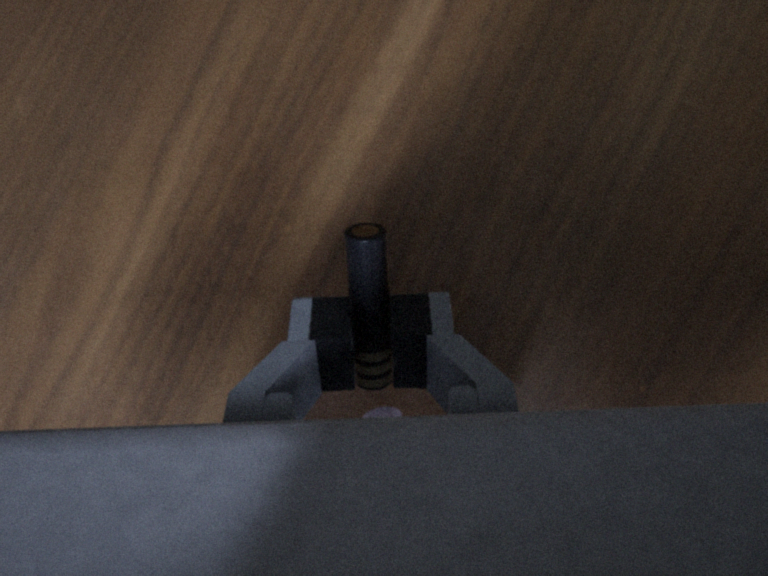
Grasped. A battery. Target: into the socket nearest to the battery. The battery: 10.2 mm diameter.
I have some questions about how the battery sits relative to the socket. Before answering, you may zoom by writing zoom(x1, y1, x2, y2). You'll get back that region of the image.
zoom(270, 260, 480, 470)
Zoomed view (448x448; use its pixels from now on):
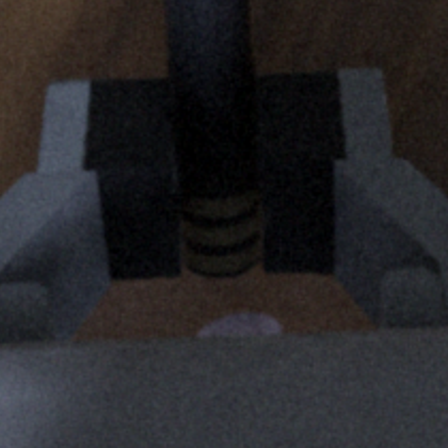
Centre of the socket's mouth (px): (237, 336)
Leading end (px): (222, 261)
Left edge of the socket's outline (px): (194, 346)
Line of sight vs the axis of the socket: 59°
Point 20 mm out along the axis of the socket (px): (207, 194)
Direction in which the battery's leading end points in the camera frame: [0.04, 0.87, 0.50]
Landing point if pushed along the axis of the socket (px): (234, 320)
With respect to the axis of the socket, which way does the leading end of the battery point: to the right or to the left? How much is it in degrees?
Left, 7°
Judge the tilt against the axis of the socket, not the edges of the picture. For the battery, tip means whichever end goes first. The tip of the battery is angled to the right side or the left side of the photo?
It is angled to the left side.
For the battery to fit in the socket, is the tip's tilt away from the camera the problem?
Yes
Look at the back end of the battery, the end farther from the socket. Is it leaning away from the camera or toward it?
Toward it
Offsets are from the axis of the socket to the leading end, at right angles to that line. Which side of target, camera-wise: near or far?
Far.
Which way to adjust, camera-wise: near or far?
Near.
